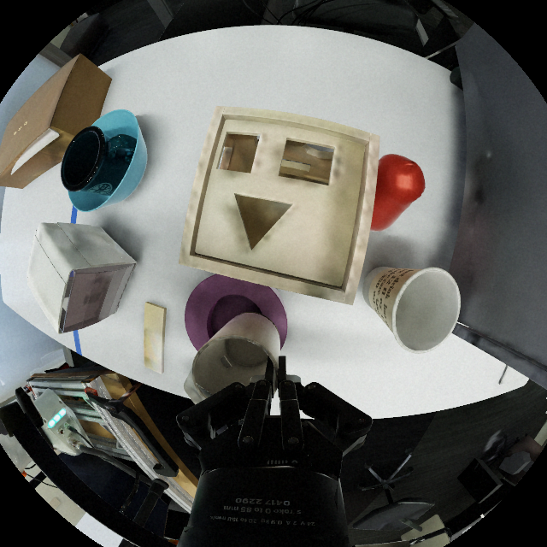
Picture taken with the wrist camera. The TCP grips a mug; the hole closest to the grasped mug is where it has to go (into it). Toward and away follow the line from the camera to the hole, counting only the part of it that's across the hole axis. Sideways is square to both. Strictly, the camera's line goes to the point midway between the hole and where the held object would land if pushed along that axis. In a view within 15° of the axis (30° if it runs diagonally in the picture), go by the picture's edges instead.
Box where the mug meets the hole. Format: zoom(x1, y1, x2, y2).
zoom(190, 260, 350, 420)
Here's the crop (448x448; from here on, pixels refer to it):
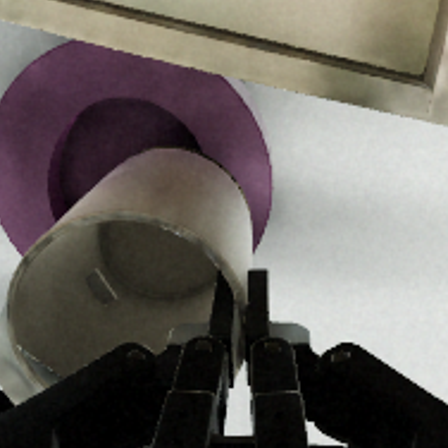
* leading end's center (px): (166, 229)
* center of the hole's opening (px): (121, 184)
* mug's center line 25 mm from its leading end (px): (157, 247)
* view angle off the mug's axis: 21 deg
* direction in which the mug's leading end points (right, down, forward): [0.06, -0.01, 1.00]
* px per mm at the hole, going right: 2.1
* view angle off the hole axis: 24 deg
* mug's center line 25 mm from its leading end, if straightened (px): (157, 252)
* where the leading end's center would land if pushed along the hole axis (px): (168, 224)
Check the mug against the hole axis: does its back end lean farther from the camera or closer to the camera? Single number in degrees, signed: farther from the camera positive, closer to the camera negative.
-5
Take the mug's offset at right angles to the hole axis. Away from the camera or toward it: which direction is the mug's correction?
Toward the camera.
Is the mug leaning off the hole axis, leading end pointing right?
yes
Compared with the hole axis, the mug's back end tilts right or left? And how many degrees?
3 deg left
